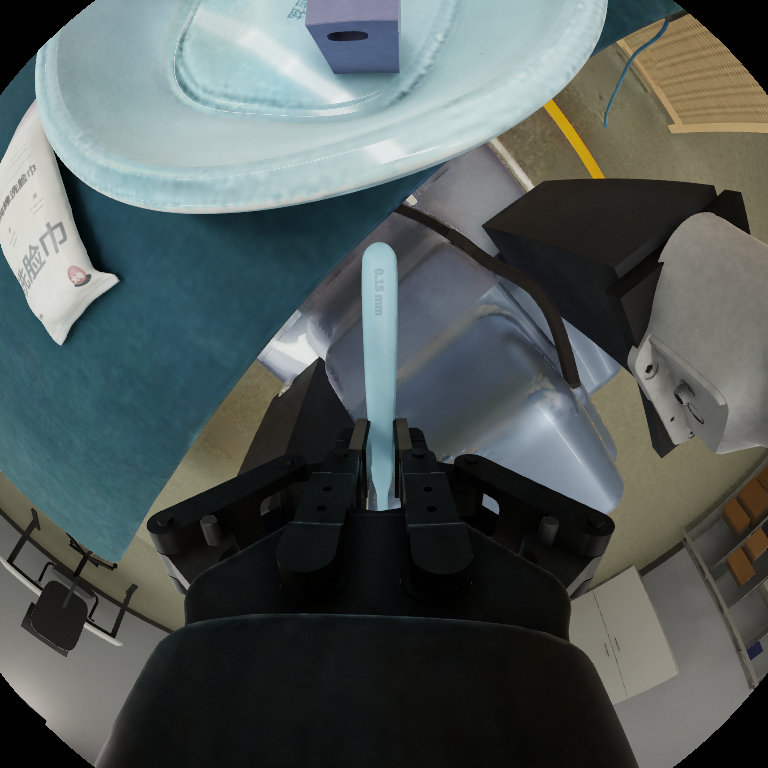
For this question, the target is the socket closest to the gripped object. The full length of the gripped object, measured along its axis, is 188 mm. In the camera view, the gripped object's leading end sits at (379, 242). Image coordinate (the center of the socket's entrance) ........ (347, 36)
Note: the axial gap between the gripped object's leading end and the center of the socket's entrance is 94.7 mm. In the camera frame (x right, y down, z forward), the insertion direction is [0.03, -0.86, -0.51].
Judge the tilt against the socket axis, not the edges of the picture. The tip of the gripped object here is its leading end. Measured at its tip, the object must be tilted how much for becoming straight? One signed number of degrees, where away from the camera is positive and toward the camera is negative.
-14°
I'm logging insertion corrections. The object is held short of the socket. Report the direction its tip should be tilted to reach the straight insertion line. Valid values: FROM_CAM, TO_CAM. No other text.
TO_CAM
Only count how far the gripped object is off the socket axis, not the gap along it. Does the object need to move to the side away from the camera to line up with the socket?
No
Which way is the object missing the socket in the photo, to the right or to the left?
It's missing it to the right.
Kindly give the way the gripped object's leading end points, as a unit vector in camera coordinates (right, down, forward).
[0.02, -0.96, -0.28]
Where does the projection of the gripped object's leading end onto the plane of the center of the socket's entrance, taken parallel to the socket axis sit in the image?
(386, 40)
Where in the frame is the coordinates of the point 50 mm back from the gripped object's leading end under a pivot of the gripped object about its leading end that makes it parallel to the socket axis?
(376, 348)
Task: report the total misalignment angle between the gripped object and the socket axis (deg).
14 degrees
